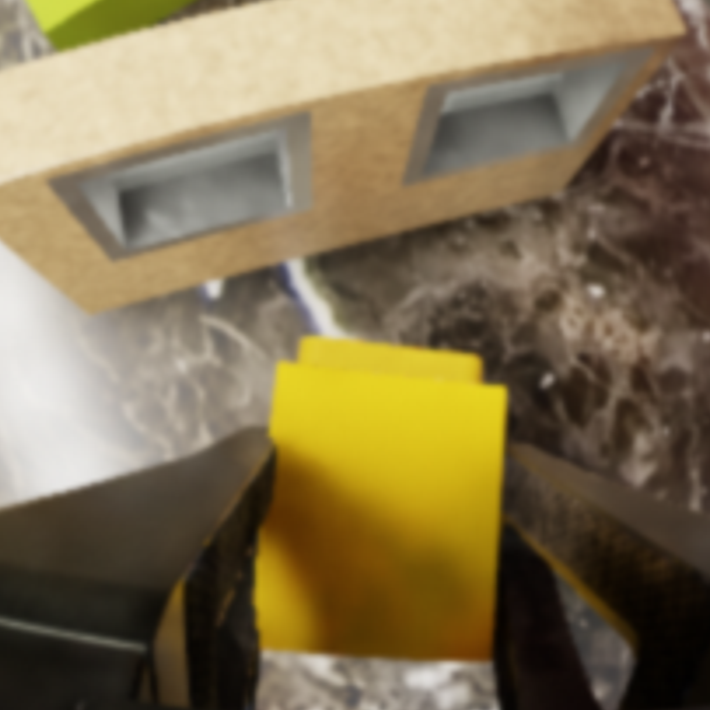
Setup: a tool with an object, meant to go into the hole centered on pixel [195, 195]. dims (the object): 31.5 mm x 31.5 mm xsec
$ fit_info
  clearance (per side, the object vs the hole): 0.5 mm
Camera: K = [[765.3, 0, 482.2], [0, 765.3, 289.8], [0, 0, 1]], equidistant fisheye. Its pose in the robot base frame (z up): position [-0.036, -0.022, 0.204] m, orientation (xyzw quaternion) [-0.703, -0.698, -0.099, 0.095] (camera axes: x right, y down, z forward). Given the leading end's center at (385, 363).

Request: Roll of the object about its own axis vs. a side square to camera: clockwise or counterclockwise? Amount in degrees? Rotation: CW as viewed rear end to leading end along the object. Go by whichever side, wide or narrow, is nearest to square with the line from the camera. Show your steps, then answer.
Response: Across its leading end, its midline runs from (300, 353) to (468, 373)
Square to the camera, that would run from (301, 355) to (469, 371)
So it's rolled about 5° clockwise
Final answer: clockwise, 5°
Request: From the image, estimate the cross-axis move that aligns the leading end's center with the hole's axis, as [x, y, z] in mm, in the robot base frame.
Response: [5.9, -21.8, -0.9]
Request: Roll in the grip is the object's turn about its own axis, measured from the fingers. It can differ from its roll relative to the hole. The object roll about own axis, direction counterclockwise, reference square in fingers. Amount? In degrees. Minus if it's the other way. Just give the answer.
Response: +1
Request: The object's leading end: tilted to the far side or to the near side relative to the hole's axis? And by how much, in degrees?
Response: far side, 3°
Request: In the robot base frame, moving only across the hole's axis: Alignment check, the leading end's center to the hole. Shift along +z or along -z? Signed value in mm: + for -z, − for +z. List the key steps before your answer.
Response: Move right ≈ -22.5 mm, along [-0.25, 0.97, 0.02]
Move to the far side ≈ 0.4 mm, along [0.25, 0.09, -0.96]
z: -22.5 × 0.02 + 0.4 × -0.96 = -0.8 mm
Final answer: +0.8
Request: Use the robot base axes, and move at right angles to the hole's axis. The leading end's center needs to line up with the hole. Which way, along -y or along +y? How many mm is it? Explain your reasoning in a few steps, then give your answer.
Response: Move right ≈ -22.5 mm, along [-0.25, 0.97, 0.02]
Move to the far side ≈ 0.4 mm, along [0.25, 0.09, -0.96]
y: -22.5 × 0.97 + 0.4 × 0.09 = -21.8 mm
Final answer: -y, 21.8 mm
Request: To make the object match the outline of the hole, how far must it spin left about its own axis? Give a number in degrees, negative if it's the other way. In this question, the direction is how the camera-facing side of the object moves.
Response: +2
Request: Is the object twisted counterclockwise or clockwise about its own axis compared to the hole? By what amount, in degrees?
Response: clockwise, 2°
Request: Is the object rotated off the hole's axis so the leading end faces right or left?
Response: right
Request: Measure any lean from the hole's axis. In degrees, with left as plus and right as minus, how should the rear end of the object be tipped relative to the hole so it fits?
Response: -22°
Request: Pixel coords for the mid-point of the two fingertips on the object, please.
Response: (374, 478)
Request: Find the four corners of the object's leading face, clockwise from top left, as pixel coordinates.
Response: (300, 332), (487, 354), (453, 387), (301, 370)
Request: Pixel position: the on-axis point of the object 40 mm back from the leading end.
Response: (365, 623)
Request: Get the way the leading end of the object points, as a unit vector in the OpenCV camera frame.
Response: [0.06, -0.95, 0.32]
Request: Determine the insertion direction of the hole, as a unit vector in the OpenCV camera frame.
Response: [-0.31, -0.93, 0.19]
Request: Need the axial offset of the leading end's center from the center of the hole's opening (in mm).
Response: 35.5 mm
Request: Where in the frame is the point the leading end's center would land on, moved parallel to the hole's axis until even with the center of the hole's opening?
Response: (325, 160)
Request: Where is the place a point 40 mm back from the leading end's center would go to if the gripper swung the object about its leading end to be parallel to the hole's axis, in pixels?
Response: (465, 608)
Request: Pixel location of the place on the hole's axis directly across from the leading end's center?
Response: (246, 404)
